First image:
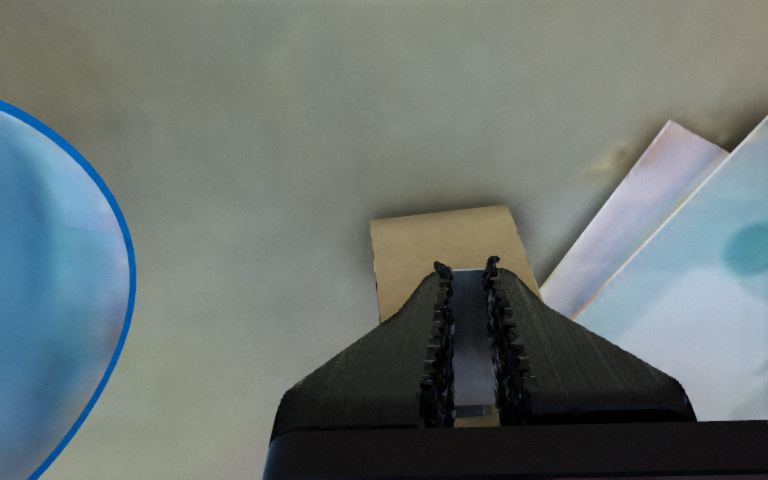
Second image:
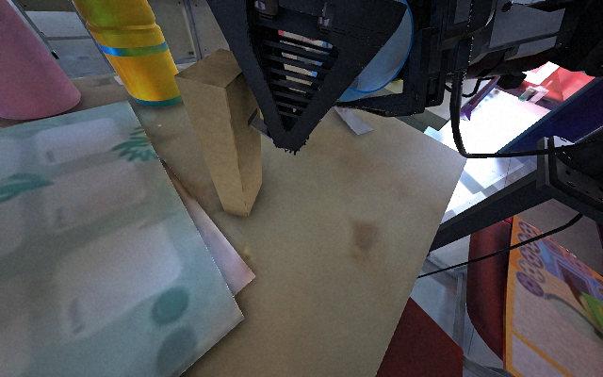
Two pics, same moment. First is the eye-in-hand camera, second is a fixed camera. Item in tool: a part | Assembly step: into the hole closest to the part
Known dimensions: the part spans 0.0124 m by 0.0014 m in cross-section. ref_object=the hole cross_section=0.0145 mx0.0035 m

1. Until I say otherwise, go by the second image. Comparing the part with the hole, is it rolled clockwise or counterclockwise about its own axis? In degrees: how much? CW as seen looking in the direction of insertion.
4 deg clockwise
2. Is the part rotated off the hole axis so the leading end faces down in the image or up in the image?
up
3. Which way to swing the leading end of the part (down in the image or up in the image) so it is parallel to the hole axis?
down
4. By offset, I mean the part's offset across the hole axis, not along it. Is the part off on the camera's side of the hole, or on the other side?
the camera's side
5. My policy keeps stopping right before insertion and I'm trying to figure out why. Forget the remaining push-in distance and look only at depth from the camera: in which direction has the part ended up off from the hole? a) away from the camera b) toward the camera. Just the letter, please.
b
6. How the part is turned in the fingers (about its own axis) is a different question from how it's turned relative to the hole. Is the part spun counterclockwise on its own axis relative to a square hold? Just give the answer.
yes
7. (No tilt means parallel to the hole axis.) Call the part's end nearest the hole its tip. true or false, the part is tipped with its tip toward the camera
true
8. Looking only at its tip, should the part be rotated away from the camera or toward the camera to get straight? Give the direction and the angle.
Away from the camera, 11°
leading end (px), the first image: [475, 404]
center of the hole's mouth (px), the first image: [452, 412]
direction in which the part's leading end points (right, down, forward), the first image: [0.07, 0.99, 0.16]
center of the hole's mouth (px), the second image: [252, 116]
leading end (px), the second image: [253, 120]
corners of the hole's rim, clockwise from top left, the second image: [256, 109], [256, 113], [249, 125], [248, 120]
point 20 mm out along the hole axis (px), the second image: [282, 124]
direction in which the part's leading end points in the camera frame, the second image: [-0.82, -0.49, -0.30]
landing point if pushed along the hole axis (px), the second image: [249, 120]
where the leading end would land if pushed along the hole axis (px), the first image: [476, 411]
